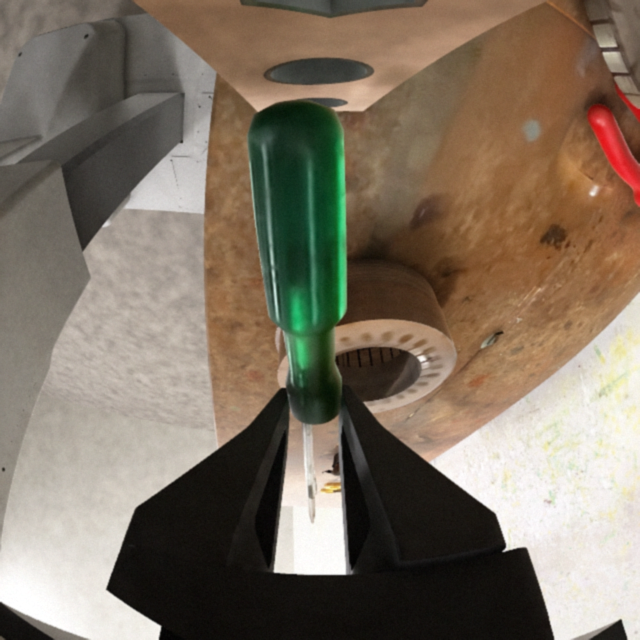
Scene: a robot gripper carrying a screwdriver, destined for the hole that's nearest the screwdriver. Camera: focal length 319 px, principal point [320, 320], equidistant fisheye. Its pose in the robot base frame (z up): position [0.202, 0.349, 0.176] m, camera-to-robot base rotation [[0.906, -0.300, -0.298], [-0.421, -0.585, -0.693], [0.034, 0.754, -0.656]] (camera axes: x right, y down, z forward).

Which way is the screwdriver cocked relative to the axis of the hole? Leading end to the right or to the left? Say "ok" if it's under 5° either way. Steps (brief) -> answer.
Leading end at [293, 101]
50 mm back along its center line: [304, 286]
If it were straight, that would be at [304, 288]
The difference has a component of 0.2 px to the right
At about 3.57 px/mm, that's 0.2 / 3.57 = 0.1 mm
Its back end leans asin(0.1 / 50) = 0° that way
So: ok
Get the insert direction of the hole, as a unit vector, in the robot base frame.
[0.37, 0.86, -0.34]
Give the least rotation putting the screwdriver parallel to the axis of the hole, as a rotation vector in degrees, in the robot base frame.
[-1, 0, 0]
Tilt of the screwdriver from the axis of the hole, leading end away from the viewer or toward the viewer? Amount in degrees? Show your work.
If it were straight, the screwdriver would be seen about 80° from end-on
It's seen about 81° from end-on
Its back end leans 81 - 80 = 1° away from the viewer, so its leading end points toward the viewer
So: toward, 1°
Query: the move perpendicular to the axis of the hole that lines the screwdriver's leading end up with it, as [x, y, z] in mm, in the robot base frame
[5.4, -4.4, -5.3]
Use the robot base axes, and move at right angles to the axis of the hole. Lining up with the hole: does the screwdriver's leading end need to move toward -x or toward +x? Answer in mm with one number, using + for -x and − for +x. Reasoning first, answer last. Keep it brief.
Move to the right ≈ 6.7 mm, along [0.92, -0.39, -0.01]
Move away from the viewer ≈ 5.5 mm, along [-0.14, -0.31, -0.94]
x: 6.7 × 0.92 + 5.5 × -0.14 = 5.4 mm
So: -5.4
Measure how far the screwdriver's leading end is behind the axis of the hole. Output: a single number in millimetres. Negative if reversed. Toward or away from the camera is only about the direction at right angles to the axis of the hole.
-5.5
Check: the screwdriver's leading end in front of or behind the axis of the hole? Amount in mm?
in front, 5.5 mm
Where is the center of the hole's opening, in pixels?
[318, 73]
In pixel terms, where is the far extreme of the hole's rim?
[317, 83]
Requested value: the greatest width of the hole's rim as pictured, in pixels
96 px
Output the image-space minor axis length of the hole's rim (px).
24 px
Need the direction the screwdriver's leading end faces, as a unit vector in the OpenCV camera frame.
[-0.04, -0.87, -0.50]
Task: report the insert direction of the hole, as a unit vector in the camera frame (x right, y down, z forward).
[-0.04, -0.87, -0.48]
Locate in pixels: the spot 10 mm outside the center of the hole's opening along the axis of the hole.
[320, 107]
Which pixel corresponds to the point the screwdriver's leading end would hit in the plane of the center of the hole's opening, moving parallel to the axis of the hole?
[291, 69]
